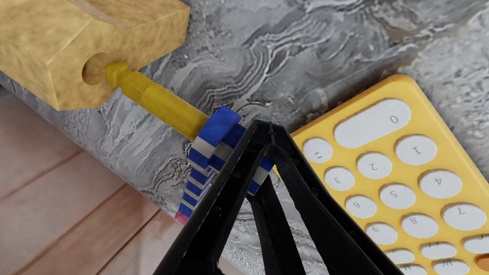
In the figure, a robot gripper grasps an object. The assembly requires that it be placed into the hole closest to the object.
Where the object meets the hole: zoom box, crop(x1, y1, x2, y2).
crop(70, 0, 240, 170)
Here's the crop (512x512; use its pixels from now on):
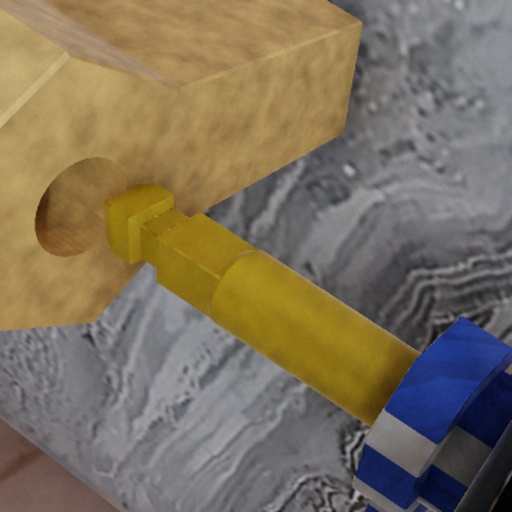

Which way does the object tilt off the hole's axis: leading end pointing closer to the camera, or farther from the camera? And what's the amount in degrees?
Closer, 1°

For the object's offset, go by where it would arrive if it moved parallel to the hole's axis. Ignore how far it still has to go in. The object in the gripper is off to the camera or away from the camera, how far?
Away from the camera, 6.2 mm.

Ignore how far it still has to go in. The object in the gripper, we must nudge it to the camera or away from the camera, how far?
To the camera, 6.2 mm.
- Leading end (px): (120, 209)
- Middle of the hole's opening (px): (83, 208)
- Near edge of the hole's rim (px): (48, 185)
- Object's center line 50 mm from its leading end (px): (412, 401)
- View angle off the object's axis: 56°
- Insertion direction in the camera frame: [-0.83, -0.54, 0.12]
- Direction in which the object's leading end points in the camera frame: [-0.83, -0.54, 0.11]

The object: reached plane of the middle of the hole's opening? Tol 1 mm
Yes
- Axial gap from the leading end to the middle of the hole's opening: 0.1 mm
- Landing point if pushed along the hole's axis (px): (120, 208)
